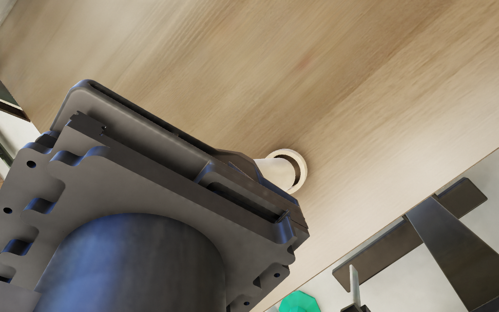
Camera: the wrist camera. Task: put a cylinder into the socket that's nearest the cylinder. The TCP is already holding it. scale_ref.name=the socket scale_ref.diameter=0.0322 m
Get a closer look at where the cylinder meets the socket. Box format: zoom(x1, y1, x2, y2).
zoom(230, 110, 330, 210)
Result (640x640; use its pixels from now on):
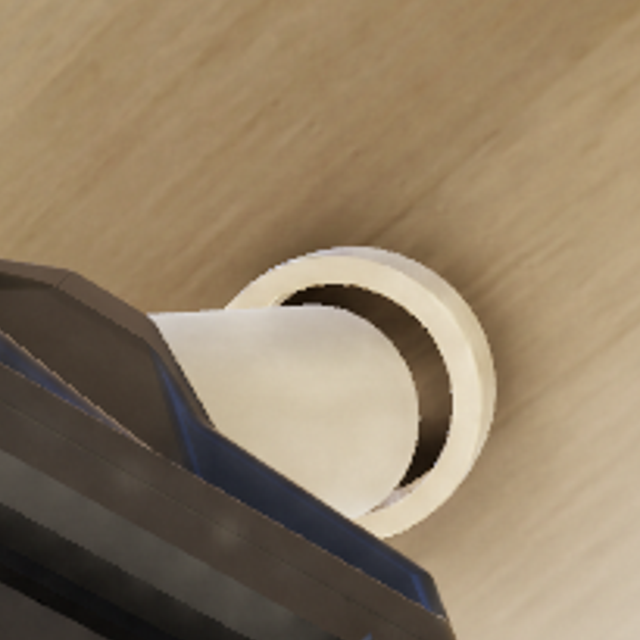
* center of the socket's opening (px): (335, 400)
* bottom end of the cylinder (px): (316, 414)
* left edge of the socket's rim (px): (221, 395)
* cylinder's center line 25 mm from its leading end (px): (236, 429)
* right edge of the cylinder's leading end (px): (420, 421)
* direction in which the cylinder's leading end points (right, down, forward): [0.48, -0.02, 0.88]
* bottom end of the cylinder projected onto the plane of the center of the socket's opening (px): (334, 400)
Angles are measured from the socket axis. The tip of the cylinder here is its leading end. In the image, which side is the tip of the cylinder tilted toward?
Right
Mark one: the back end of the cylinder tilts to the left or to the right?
left
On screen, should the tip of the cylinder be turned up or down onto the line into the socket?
up
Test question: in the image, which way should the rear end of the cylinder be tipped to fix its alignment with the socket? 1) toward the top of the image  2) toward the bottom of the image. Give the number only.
2
